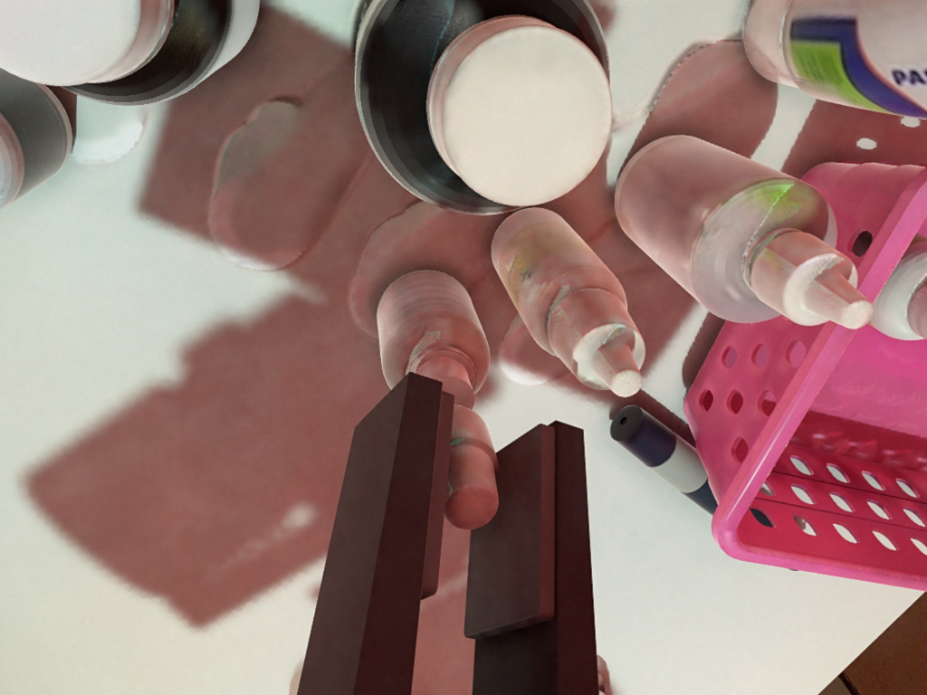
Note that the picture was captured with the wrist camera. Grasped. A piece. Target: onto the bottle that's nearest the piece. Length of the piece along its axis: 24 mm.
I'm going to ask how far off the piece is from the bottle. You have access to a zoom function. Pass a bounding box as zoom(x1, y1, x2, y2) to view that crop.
zoom(260, 230, 570, 540)
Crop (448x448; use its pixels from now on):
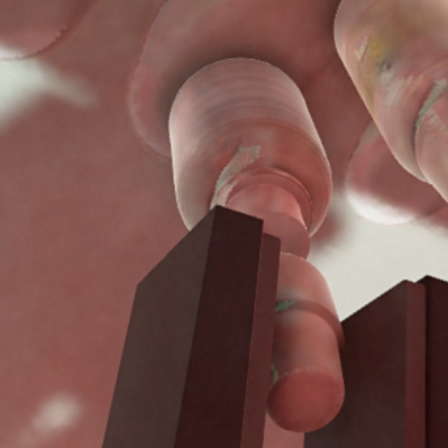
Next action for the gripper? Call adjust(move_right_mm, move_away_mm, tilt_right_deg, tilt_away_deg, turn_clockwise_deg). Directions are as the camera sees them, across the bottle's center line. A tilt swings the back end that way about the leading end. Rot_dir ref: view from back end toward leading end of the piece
adjust(2.5, 4.8, -6, 4, 0)
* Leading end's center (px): x=266, y=310
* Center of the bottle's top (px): x=269, y=248
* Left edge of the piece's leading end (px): x=202, y=328
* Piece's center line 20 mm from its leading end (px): x=299, y=384
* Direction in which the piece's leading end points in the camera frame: [-0.24, -0.37, 0.90]
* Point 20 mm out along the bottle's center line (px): x=284, y=315
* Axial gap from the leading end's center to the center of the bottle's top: 24.2 mm
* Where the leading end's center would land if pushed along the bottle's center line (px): x=249, y=228
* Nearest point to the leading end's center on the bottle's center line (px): x=288, y=331
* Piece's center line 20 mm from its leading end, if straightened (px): x=284, y=397
